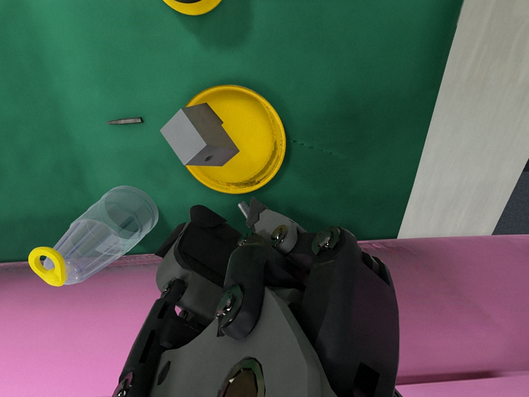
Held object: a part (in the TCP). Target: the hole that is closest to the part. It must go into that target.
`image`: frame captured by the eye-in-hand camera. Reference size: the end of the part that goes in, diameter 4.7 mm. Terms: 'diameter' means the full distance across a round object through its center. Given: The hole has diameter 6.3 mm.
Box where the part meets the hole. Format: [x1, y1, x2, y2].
[180, 130, 280, 230]
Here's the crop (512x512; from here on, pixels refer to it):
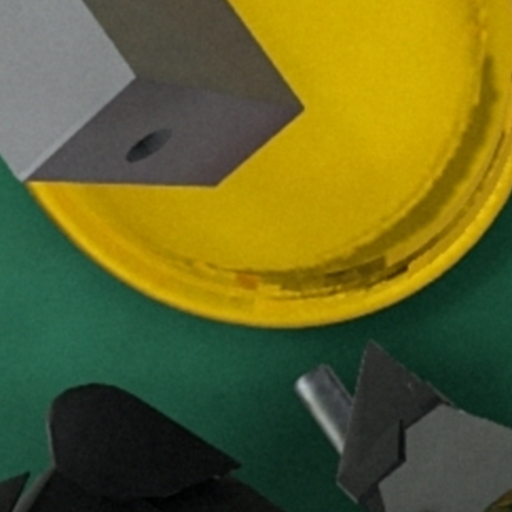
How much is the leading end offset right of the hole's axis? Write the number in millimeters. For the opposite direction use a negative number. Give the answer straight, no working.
-0.1
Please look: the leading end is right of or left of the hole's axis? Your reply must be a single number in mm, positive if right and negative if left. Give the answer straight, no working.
-0.1
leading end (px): (309, 374)
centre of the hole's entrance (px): (149, 145)
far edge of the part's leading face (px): (310, 375)
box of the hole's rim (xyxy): [125, 128, 172, 162]
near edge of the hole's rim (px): (143, 137)
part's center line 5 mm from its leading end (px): (334, 409)
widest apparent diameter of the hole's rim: 54 px
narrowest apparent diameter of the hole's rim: 19 px
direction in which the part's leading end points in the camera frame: [-0.58, -0.81, 0.06]
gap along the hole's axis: 33.0 mm
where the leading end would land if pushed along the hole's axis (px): (145, 142)
